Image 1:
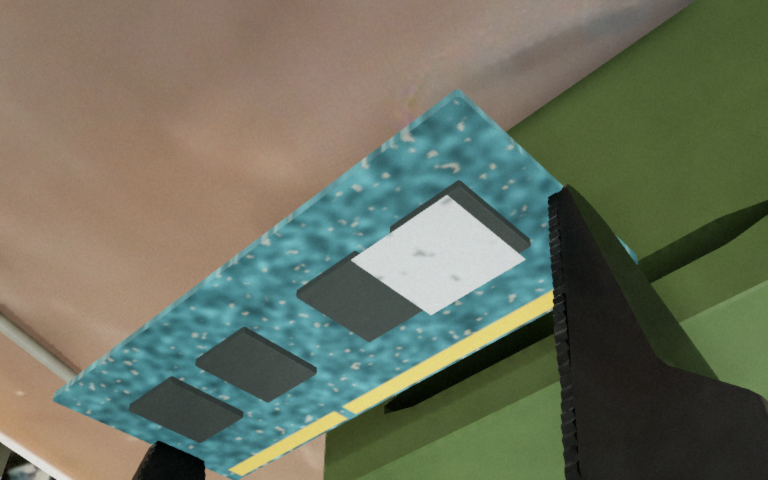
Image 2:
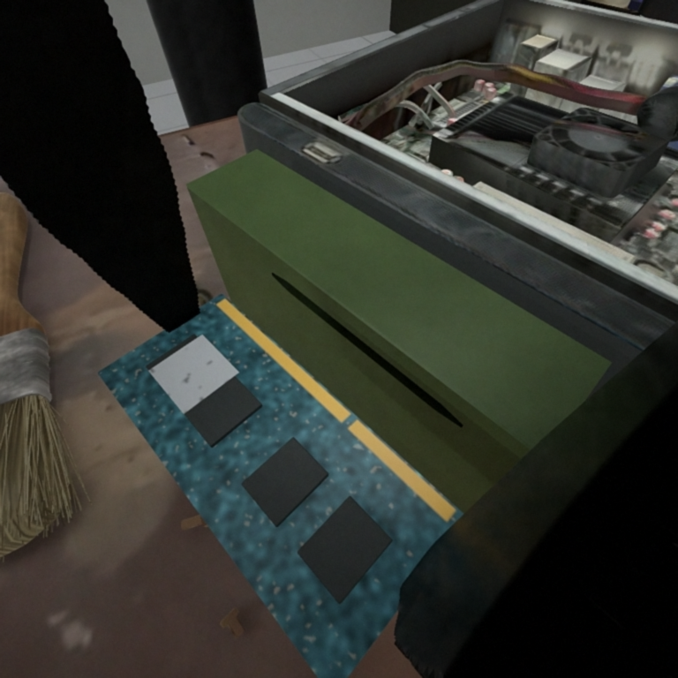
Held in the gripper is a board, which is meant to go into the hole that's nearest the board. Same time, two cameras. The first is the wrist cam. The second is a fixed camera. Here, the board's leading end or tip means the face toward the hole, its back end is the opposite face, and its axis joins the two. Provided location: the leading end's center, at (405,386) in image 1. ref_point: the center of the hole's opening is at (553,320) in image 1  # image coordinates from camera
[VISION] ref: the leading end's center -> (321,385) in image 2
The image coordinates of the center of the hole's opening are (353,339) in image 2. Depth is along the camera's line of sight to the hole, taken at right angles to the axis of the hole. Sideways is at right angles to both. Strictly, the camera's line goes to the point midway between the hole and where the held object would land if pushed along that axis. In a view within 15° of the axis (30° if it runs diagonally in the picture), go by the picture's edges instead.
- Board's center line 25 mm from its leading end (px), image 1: (252,294)
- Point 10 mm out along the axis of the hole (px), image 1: (512,288)
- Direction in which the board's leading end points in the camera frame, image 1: [0.69, 0.50, 0.52]
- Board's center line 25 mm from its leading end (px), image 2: (214,477)
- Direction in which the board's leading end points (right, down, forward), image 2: [0.71, -0.58, 0.40]
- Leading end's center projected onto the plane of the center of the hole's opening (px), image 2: (391,324)
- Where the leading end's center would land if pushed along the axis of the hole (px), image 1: (505,448)
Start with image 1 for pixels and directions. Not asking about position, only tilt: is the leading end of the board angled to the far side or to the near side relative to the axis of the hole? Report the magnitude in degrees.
Far side, 1°
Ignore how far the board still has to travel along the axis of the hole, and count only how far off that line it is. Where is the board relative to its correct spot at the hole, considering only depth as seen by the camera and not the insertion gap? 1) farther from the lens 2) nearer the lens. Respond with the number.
2
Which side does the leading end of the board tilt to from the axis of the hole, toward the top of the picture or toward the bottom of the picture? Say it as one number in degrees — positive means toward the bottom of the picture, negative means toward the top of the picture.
-1
